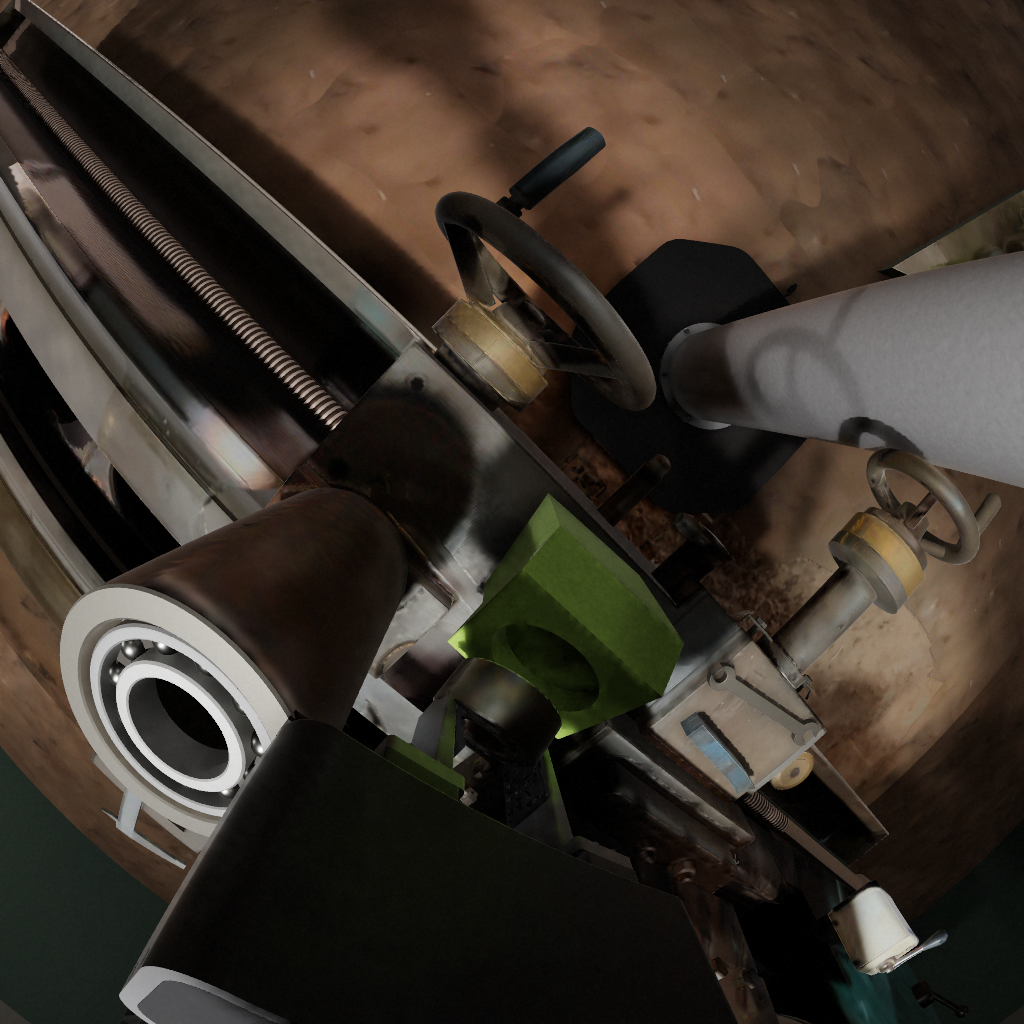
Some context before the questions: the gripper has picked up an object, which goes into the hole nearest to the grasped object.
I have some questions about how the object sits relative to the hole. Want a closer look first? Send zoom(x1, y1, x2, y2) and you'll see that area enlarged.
zoom(400, 520, 640, 760)
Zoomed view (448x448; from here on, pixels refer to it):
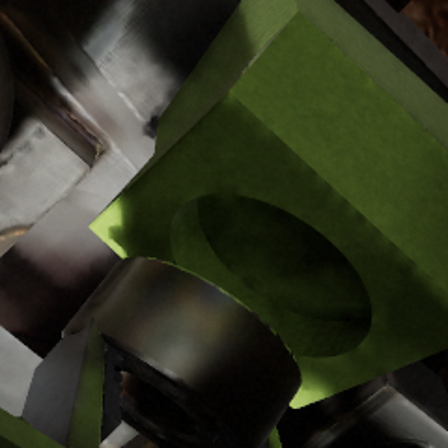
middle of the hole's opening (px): (266, 280)
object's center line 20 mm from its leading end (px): (157, 395)
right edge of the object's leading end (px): (299, 388)
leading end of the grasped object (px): (207, 327)
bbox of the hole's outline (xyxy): [169, 193, 372, 357]

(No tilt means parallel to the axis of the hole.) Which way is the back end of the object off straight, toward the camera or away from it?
Away from the camera, by 9.5°.

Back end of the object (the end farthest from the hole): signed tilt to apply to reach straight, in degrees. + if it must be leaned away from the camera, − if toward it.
-9.5°
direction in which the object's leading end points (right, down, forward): [0.54, -0.60, 0.59]

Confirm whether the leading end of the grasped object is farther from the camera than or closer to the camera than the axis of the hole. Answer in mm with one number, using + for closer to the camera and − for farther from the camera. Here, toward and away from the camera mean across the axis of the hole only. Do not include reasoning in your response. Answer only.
3.6
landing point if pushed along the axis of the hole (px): (254, 262)
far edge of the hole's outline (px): (232, 327)
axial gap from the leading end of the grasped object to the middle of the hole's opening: 22.2 mm
